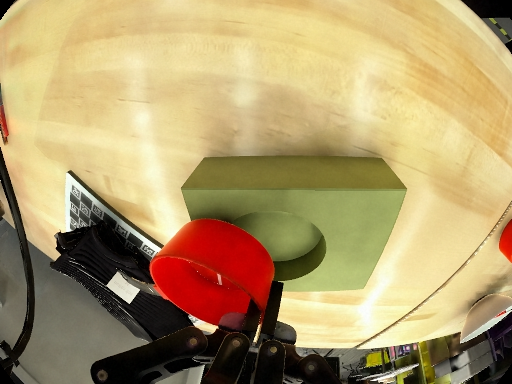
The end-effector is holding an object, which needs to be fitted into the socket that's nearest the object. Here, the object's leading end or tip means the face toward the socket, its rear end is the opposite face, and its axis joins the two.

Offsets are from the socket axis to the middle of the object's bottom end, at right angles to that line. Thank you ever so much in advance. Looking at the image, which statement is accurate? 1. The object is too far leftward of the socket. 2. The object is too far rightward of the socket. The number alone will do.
1
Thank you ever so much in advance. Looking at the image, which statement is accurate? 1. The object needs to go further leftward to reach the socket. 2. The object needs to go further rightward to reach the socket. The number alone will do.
2
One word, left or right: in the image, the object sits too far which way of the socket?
left
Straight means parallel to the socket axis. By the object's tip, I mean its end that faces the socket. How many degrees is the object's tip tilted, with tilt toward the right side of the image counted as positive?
9.2°
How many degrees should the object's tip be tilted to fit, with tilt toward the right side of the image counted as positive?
-9.2°
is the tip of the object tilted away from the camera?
yes
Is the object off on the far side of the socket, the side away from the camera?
Yes
